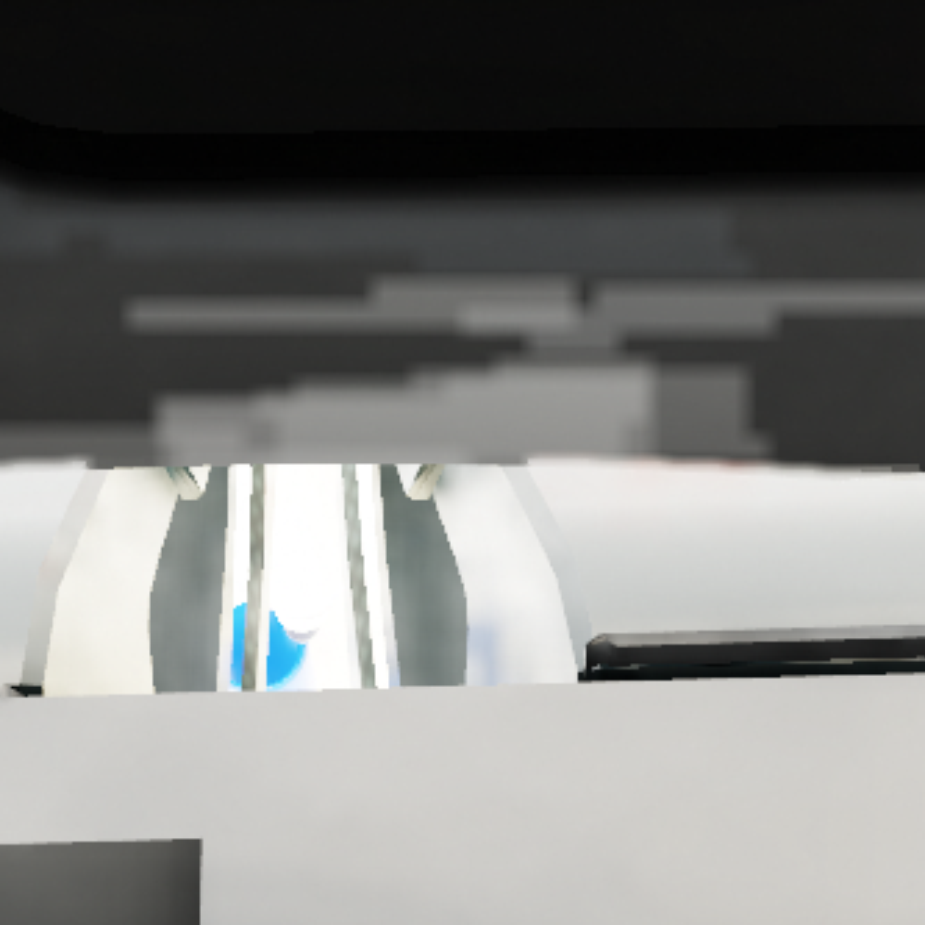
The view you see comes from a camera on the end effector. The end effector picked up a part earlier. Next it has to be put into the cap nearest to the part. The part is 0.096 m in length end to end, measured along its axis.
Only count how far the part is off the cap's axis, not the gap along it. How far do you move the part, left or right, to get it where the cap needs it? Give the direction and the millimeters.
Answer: 4.7 mm left
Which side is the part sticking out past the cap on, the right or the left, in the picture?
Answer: right
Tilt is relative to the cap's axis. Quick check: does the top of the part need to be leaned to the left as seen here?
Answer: Yes.
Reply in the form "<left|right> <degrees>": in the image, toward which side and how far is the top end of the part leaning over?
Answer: right 3
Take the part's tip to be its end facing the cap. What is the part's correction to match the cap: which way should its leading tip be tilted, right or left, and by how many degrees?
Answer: Right, 3 degrees
